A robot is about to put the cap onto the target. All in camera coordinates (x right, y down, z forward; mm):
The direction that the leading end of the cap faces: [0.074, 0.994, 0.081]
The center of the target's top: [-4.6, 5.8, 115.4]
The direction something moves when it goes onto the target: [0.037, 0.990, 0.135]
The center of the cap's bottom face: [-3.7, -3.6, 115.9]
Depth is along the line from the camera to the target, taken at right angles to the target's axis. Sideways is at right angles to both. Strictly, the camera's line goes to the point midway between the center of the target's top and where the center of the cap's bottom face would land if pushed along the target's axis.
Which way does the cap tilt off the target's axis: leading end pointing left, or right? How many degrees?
right, 2°
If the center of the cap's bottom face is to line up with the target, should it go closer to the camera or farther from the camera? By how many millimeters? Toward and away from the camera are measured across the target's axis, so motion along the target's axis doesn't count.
closer, 1.8 mm
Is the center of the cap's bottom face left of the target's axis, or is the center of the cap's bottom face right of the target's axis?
right
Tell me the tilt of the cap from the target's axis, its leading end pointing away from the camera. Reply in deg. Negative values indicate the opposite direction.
-3
